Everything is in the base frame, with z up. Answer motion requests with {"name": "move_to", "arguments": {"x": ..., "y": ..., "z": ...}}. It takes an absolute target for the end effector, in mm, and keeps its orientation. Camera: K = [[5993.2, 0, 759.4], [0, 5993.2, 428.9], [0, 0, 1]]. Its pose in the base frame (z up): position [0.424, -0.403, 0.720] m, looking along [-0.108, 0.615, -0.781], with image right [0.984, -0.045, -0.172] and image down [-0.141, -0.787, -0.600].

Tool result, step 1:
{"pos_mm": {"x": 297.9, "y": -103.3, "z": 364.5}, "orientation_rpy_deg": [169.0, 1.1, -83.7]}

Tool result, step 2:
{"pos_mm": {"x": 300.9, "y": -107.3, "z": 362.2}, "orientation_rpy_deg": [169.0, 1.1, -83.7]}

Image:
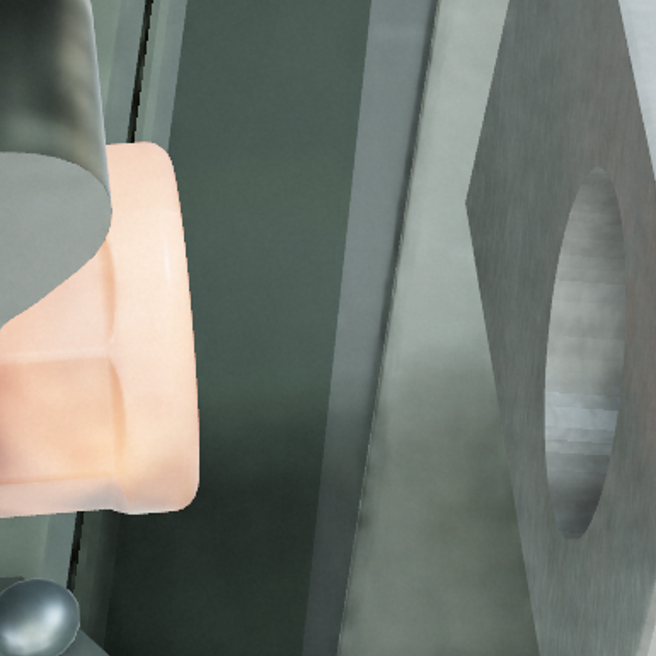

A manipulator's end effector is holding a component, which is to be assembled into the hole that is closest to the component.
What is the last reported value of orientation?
[169.0, 1.1, -83.7]
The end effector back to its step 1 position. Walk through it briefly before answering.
Now at {"x": 300.9, "y": -107.3, "z": 362.2}
Move by {"x": -3.0, "y": 4.0, "z": 2.3}
x: 300.9 - 3.0 = 297.9
y: -107.3 + 4.0 = -103.3
z: 362.2 + 2.3 = 364.5
So: {"name": "move_to", "arguments": {"x": 297.9, "y": -103.3, "z": 364.5}}
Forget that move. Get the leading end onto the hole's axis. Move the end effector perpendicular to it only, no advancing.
{"name": "move_to", "arguments": {"x": 300.9, "y": -107.3, "z": 362.1}}
